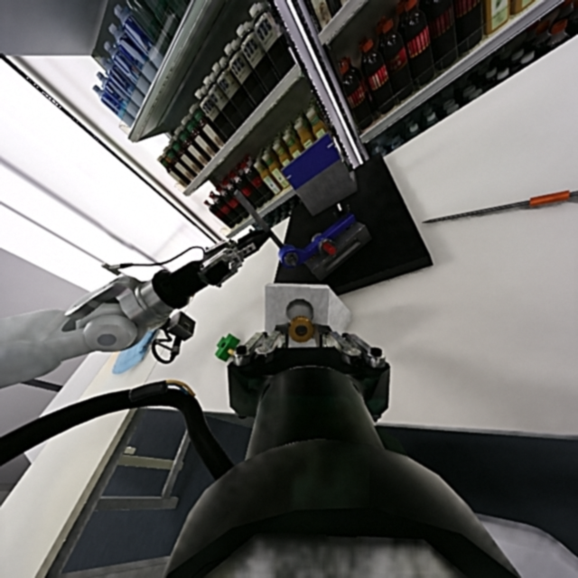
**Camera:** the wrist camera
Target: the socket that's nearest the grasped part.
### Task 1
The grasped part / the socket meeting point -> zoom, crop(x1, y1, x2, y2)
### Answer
crop(250, 270, 350, 370)
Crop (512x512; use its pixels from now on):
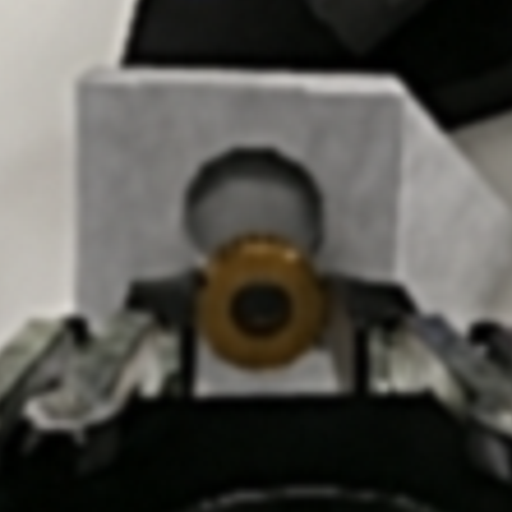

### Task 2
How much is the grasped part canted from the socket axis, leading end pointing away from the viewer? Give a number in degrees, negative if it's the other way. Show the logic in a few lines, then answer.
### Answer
If it were straight, the grasped part would be seen about 20° from end-on
It's seen about 19° from end-on
Its tail end leans 20 - 19 = 1° toward the viewer, so its leading end points away from the viewer
=> 1

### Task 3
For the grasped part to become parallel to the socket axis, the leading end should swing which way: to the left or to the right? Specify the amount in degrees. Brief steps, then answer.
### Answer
Leading end at (258, 292)
10 mm back along its center line: (260, 307)
If it were straight, that would be at (257, 308)
The difference has a component of 3.3 px to the right
At about 4.61 px/mm, that's 3.3 / 4.61 = 0.7 mm
Its tail end leans asin(0.7 / 10) = 4° that way, so its leading end points to the left
=> 4° right

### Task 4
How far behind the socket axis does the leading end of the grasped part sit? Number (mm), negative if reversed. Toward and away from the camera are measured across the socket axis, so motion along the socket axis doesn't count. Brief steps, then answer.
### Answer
Leading end at (258, 292), socket at (252, 218)
Gap along the axis ≈ 6.4 mm
Pushed straight in, it lands at (259, 283)
Its miss has a component of 63.7 px away from the viewer
Scale that way ≈ 4.15 px/mm
Offset = 63.7 / 4.15 = 15.3 mm
=> 15.3
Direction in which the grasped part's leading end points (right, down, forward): [0.02, -0.13, 0.99]
